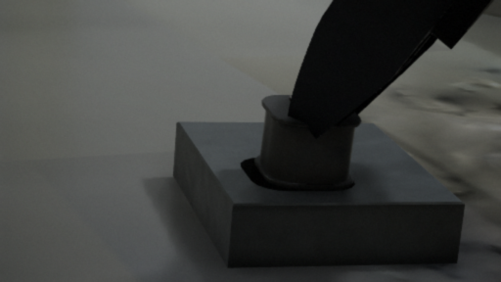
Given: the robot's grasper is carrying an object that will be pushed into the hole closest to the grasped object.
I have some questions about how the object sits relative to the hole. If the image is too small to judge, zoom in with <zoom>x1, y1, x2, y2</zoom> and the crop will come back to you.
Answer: <zoom>150, 50, 360, 260</zoom>
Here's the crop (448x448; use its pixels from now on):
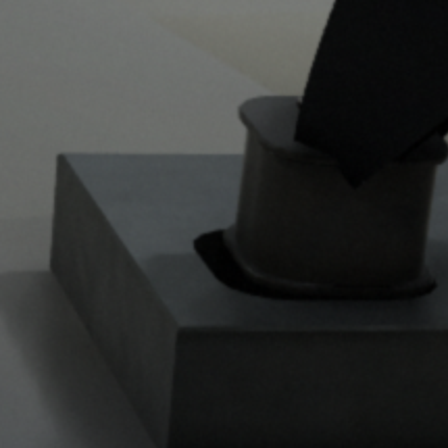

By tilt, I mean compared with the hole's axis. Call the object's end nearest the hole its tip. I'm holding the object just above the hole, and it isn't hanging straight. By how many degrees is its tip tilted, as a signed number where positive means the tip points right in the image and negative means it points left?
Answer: -2°

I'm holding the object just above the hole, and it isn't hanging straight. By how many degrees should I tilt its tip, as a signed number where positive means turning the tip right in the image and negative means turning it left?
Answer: 2°

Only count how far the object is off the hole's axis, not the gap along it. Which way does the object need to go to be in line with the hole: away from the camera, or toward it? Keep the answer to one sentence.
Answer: It needs to go away from the camera.

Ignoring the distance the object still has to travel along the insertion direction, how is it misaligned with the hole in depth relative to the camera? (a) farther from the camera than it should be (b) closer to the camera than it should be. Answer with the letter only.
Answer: b

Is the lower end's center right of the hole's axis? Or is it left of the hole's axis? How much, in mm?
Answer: Right, 1.8 mm

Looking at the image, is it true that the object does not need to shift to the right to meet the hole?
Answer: Yes

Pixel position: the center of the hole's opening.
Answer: (313, 263)

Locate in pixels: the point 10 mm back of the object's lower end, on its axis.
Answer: (335, 194)

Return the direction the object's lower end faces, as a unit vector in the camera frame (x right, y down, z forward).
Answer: [-0.11, 0.94, 0.32]

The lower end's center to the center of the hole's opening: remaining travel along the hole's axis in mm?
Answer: 1.2 mm

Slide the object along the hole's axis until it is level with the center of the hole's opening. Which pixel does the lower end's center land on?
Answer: (325, 269)

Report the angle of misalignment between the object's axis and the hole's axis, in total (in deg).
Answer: 3°
